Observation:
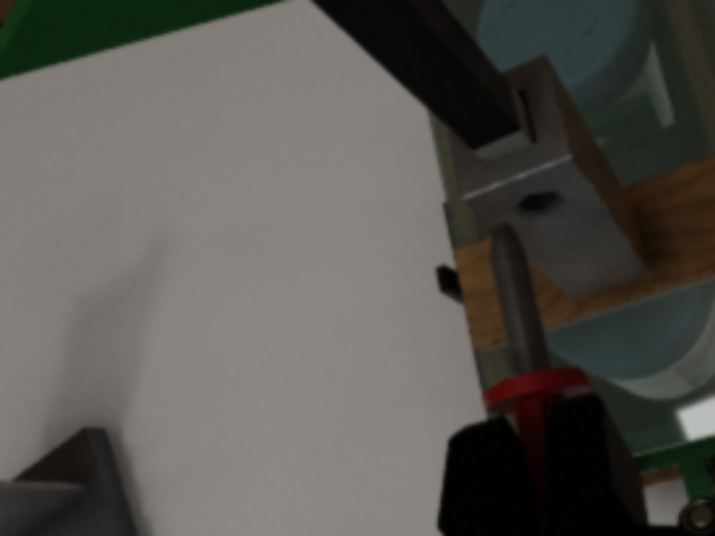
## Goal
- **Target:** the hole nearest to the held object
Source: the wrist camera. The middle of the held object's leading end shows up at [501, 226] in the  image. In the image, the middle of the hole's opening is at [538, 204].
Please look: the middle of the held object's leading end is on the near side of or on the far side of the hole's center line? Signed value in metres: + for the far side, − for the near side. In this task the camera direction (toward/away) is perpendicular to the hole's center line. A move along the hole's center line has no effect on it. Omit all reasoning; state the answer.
-0.0086

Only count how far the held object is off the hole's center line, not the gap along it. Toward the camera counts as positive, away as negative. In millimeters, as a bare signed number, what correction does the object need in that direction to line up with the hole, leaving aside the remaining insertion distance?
-8.6

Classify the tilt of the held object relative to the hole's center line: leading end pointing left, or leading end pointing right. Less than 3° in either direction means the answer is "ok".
ok

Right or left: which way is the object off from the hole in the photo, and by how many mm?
Left, 7.1 mm

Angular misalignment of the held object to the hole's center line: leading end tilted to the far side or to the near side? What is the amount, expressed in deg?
1° to the near side
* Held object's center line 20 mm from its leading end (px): [526, 340]
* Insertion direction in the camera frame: [-0.20, -0.93, 0.29]
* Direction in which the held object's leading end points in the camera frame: [-0.19, -0.94, 0.28]

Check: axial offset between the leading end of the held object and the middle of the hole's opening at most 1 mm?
No
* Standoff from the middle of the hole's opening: 0.0065 m
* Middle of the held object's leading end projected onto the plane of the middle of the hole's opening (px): [493, 192]
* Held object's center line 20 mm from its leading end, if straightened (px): [527, 339]
